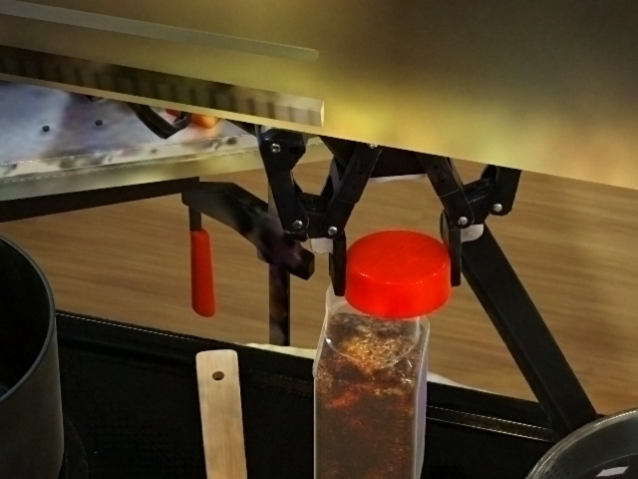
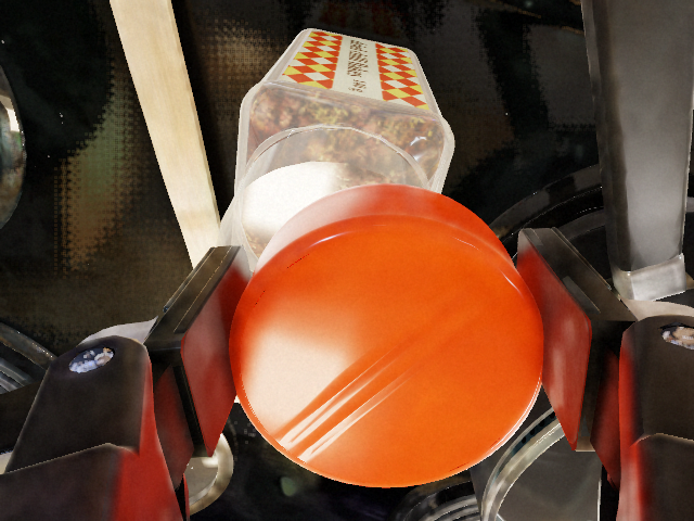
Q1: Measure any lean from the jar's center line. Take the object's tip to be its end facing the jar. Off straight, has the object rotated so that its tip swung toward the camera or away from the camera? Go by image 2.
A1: Away from the camera
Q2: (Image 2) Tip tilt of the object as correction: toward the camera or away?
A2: As correction, the tip should be tilted 11° toward the camera.
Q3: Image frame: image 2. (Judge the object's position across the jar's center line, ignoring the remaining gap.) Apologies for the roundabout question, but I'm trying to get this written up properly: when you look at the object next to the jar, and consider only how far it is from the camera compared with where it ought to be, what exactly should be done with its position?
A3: Move it closer to the camera
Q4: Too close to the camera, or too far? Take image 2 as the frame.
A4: Too far.
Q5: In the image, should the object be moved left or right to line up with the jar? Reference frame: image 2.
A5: Left
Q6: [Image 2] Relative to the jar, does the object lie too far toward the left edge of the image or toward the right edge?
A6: It lies too far toward the right edge.
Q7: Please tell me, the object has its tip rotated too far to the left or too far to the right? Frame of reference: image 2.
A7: Too far to the right.
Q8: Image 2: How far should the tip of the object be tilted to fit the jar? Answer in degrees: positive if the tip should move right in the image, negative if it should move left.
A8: -2°
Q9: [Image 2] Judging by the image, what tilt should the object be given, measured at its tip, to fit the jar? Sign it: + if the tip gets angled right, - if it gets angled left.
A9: -2°
